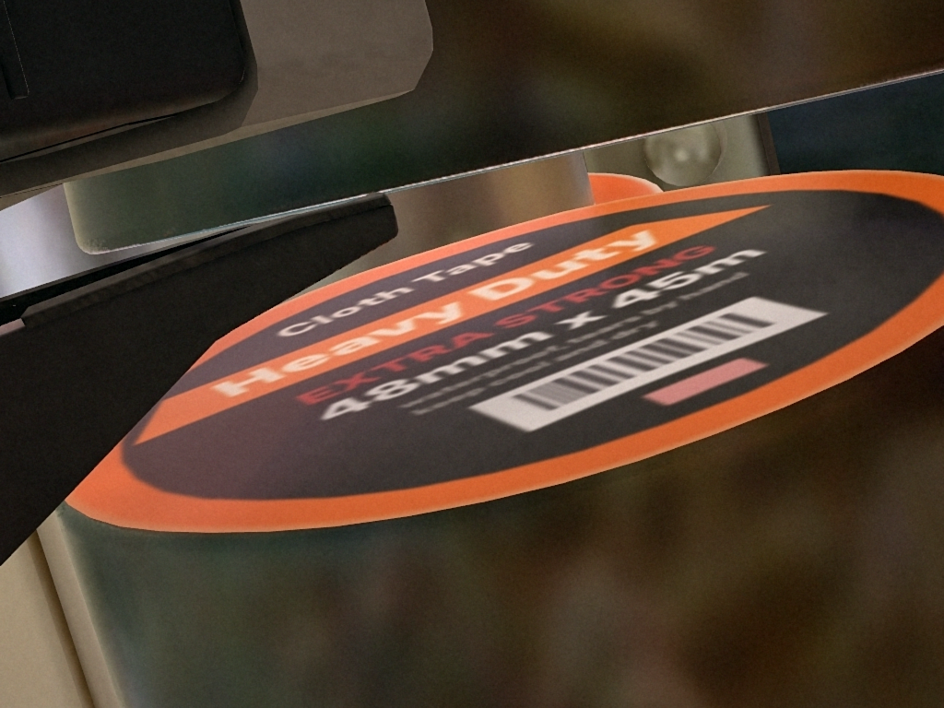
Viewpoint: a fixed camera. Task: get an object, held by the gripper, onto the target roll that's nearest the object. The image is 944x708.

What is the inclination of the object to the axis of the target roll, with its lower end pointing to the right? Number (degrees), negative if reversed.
-3
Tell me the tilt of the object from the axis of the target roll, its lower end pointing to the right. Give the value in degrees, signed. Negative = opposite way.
-3
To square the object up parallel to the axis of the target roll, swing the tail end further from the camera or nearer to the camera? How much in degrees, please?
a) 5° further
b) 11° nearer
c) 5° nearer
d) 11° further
b
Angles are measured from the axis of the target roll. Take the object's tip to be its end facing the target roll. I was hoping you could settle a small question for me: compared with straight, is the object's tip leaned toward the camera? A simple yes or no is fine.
Yes
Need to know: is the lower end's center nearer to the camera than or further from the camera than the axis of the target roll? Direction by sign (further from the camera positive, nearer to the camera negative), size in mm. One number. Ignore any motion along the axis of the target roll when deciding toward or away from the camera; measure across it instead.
-8.7
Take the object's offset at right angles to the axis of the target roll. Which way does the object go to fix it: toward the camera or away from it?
Away from the camera, 8.7 mm.
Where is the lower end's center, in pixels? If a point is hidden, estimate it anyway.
(597, 146)
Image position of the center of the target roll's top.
(530, 326)
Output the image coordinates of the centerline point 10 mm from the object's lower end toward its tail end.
(580, 63)
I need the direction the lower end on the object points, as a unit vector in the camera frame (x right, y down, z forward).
[0.21, 0.98, 0.07]
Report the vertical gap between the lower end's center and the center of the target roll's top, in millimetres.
21.5 mm
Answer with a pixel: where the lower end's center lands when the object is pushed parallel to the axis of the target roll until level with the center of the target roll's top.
(641, 315)
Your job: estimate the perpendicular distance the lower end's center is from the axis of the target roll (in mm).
16.1 mm
